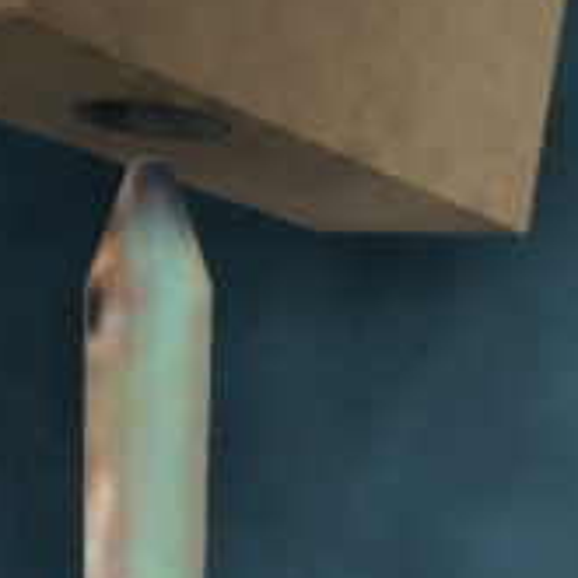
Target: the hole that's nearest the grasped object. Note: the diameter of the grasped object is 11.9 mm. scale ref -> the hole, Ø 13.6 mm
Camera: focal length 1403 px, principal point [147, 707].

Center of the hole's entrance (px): [151, 120]
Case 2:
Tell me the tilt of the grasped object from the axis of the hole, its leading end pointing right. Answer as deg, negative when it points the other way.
-6
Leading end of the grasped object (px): [150, 159]
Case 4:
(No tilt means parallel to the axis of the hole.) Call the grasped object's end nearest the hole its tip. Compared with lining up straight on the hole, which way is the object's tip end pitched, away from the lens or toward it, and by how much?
Toward the lens, 3°
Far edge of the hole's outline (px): [150, 135]
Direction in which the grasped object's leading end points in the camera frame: [0.02, -0.97, -0.25]
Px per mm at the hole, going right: 10.7
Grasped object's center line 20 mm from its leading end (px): [147, 381]
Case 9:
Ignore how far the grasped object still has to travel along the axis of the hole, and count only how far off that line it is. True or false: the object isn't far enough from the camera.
True
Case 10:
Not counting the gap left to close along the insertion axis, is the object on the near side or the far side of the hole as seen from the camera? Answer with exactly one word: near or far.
near
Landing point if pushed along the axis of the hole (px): [155, 114]
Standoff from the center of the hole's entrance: 3.9 mm
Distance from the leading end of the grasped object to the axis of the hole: 2.6 mm
